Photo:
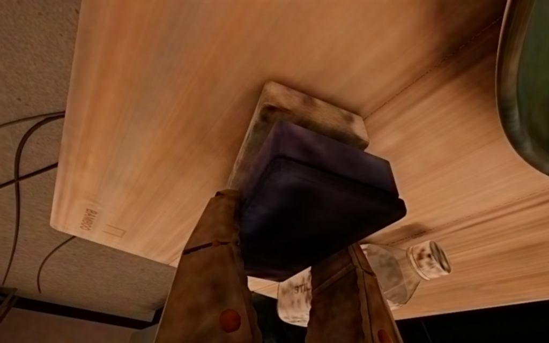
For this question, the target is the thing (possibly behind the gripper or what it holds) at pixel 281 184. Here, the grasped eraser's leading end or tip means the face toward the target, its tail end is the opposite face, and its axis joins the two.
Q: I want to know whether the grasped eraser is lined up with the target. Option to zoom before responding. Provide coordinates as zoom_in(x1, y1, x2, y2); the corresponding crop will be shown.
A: zoom_in(190, 50, 440, 300)
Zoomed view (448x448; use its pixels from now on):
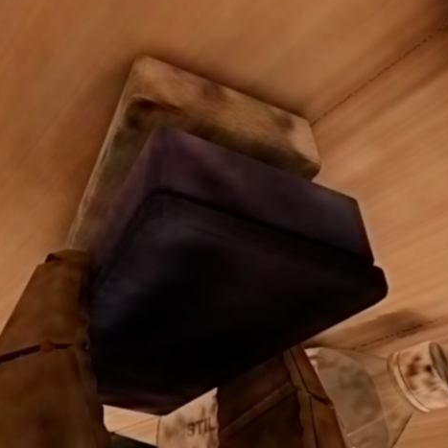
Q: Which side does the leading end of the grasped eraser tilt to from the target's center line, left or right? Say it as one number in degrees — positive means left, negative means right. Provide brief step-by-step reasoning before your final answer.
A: Leading end at (163, 276)
20 mm back along its center line: (159, 329)
If it were straight, that would be at (160, 327)
The difference has a component of 0.7 px left
At about 3.06 px/mm, that's 0.7 / 3.06 = 0.2 mm
Its tail end leans asin(0.2 / 20) = 1° that way, so its leading end points right
=> -1
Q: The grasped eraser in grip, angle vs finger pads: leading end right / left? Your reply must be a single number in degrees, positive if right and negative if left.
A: 0
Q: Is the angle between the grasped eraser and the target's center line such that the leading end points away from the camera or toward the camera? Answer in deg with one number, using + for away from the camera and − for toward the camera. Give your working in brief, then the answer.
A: Leading end at (163, 276)
20 mm back along its center line: (159, 329)
If it were straight, that would be at (160, 327)
The difference has a component of 1.8 px away from the camera
At about 1.48 px/mm, that's 1.8 / 1.48 = 1.2 mm
Its tail end leans asin(1.2 / 20) = 3° that way, so its leading end points toward the camera
=> -3
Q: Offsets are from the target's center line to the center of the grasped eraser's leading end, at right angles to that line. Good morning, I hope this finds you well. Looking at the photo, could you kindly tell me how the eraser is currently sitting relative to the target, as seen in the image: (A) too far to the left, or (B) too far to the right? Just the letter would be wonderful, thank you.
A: B
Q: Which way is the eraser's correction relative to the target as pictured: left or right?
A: Left
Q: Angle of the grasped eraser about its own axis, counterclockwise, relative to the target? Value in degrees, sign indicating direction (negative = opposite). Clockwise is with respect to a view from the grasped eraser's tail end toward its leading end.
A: -2
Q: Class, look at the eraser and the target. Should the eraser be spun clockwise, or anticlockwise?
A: anticlockwise
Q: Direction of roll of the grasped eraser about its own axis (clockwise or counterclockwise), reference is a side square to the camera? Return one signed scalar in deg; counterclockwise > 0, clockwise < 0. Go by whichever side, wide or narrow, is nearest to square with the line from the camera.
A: -22
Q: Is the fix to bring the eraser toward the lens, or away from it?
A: Toward the lens, 4.7 mm.
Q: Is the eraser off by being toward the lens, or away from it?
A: Away from the lens, 4.7 mm.
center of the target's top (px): (163, 241)
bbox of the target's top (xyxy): [51, 91, 329, 324]
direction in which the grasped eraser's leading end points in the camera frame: [0.08, -0.78, 0.63]
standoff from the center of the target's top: 12.6 mm
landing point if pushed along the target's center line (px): (165, 249)
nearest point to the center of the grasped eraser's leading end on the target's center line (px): (161, 268)
